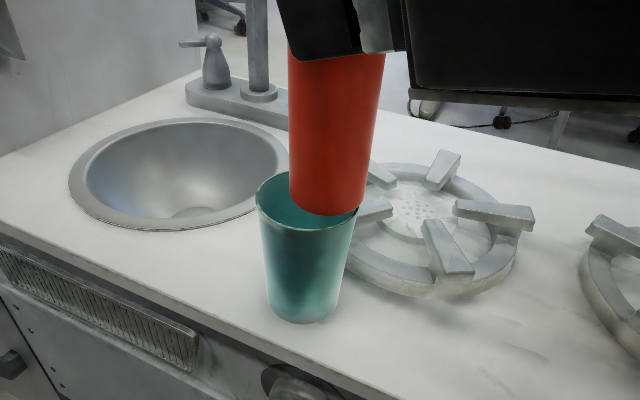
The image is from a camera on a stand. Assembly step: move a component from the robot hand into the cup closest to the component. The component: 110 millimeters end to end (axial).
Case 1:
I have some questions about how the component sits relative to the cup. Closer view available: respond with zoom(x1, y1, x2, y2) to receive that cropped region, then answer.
zoom(160, 0, 450, 290)
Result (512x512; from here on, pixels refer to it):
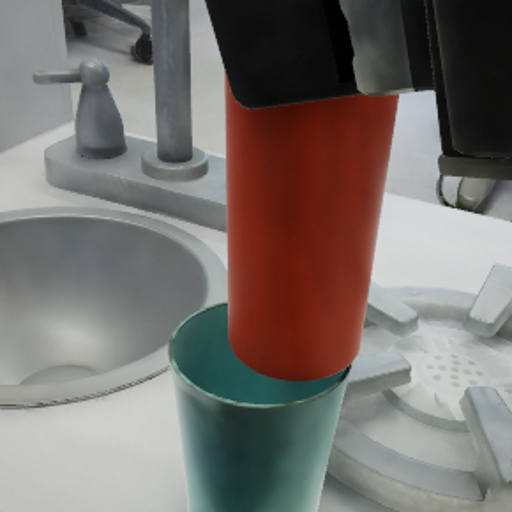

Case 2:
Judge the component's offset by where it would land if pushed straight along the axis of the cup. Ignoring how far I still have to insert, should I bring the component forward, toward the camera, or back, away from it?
I should bring it forward.

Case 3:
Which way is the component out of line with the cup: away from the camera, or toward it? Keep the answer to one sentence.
It is out of line away from the camera.

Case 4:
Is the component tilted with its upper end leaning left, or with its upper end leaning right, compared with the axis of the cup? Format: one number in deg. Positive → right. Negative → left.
-1

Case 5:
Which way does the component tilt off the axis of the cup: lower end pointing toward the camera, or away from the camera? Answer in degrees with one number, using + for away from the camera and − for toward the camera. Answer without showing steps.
+4

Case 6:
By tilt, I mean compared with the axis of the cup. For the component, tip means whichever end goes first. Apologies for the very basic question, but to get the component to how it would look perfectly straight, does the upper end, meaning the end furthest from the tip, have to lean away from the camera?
Yes
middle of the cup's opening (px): (261, 347)
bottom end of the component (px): (294, 338)
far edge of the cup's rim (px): (266, 300)
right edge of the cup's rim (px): (348, 353)
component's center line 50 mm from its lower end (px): (307, 156)
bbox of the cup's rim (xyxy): [173, 300, 348, 403]
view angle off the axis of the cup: 54°
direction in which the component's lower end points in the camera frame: [-0.04, 0.76, 0.65]
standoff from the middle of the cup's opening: 0.20 cm
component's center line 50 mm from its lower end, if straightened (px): (311, 149)
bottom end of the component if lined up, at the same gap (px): (261, 340)
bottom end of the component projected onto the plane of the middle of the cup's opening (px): (294, 345)
